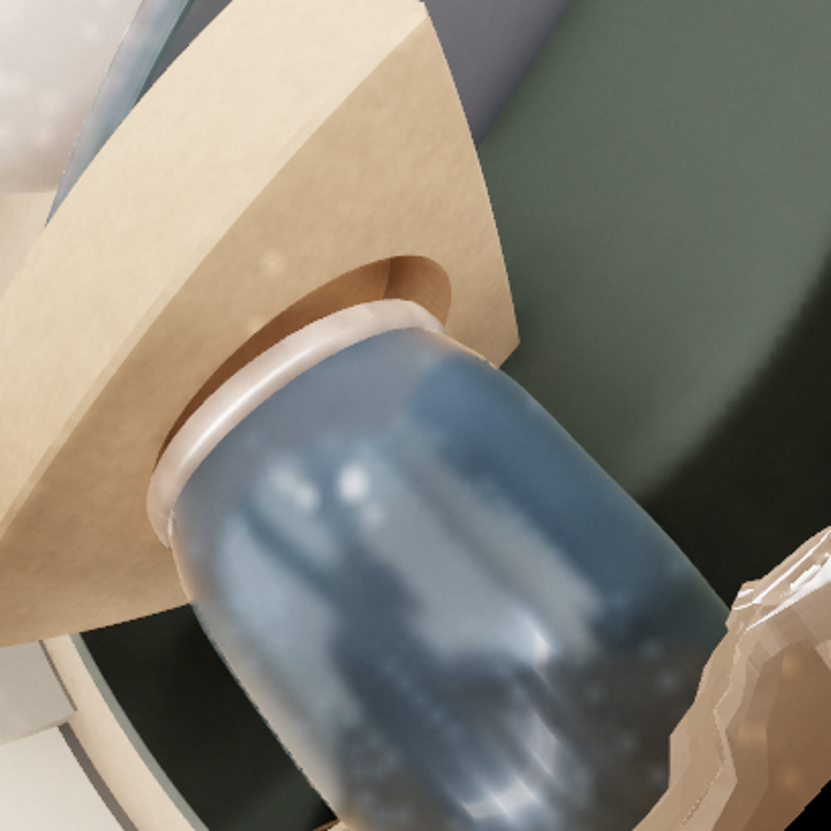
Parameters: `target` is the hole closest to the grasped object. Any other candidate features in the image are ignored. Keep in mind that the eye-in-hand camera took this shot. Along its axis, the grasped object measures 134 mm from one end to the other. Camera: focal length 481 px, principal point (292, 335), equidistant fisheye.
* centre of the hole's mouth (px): (320, 411)
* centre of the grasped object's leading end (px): (306, 439)
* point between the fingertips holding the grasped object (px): (615, 740)
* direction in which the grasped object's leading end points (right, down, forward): [-0.55, -0.62, 0.56]
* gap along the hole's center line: 2.1 mm
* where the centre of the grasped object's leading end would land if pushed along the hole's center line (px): (298, 429)
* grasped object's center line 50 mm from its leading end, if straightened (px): (532, 695)
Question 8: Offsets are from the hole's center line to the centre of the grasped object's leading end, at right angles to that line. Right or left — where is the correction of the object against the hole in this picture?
Right
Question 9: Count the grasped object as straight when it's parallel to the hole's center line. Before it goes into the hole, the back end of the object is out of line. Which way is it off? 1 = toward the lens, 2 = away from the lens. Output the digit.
1
